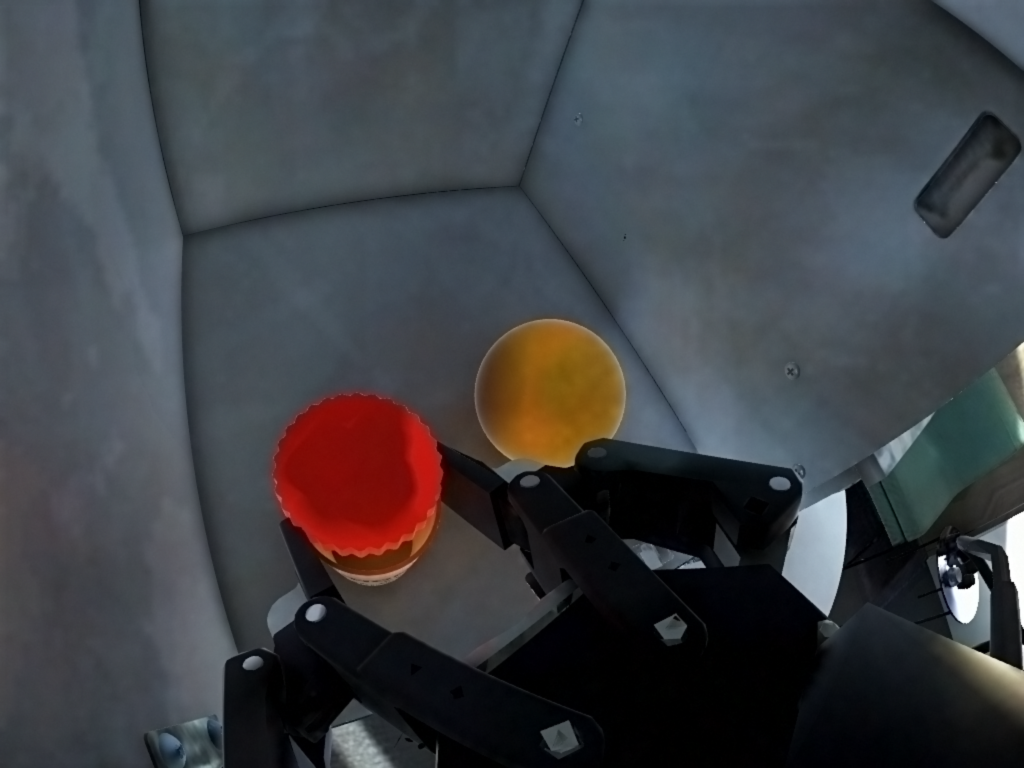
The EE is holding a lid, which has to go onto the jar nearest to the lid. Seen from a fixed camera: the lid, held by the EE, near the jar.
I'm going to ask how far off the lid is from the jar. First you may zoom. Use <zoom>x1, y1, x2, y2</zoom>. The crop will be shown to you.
<zoom>190, 370, 480, 660</zoom>
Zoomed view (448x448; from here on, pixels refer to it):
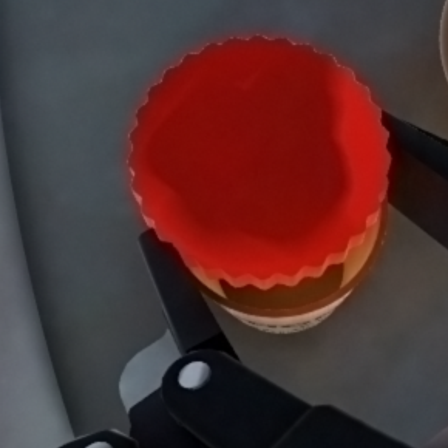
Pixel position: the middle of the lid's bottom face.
[259, 163]
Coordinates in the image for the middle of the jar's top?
[273, 202]
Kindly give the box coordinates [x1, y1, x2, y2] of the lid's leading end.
[134, 53, 386, 290]
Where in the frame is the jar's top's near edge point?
[288, 317]
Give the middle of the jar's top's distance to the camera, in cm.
14.4 cm
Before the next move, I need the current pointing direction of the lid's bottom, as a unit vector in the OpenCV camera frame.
[-0.25, 0.56, 0.79]
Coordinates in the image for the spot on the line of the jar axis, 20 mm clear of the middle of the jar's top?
[270, 165]
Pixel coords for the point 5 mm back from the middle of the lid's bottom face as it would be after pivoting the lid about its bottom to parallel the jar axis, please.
[258, 154]
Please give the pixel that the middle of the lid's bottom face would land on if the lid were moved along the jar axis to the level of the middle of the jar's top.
[260, 167]
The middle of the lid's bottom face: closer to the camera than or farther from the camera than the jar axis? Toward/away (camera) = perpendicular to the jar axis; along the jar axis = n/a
Farther
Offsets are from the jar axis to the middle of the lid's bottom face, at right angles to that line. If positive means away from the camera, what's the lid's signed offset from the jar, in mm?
+7.4 mm
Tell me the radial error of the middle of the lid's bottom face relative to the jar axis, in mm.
7.6
